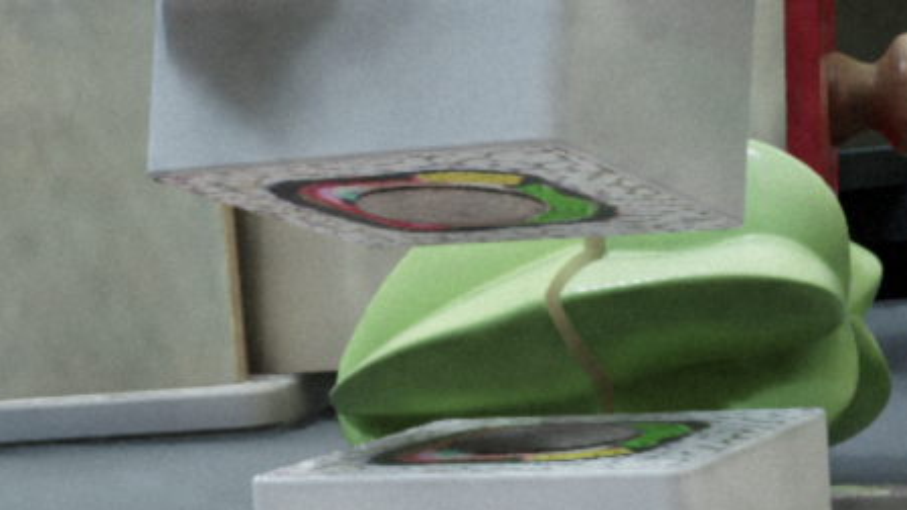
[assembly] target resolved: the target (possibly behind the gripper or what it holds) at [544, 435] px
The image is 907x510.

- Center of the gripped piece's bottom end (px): x=449, y=209
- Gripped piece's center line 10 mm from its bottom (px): x=456, y=89
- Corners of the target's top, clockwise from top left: x=239, y=472, x=437, y=413, x=834, y=399, x=683, y=462
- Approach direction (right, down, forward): [0.10, 0.98, 0.16]
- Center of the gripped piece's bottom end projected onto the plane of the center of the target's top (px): x=467, y=439
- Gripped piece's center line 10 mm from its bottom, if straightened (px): x=440, y=87
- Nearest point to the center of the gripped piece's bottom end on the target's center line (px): x=528, y=202

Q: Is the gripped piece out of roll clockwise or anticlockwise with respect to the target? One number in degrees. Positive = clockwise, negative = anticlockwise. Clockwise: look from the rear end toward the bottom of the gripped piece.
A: +3.3

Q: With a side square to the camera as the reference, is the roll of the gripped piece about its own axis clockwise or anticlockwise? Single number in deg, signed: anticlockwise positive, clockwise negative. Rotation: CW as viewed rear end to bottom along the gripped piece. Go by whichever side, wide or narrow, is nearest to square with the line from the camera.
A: -29.2

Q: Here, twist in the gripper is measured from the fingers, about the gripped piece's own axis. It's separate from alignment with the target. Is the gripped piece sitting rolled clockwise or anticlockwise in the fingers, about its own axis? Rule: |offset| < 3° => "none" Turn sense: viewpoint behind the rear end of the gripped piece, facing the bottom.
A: Anticlockwise

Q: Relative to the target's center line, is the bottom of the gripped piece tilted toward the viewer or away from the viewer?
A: Toward

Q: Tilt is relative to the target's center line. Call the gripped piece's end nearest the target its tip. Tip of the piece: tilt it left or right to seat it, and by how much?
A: Right by 7.1°
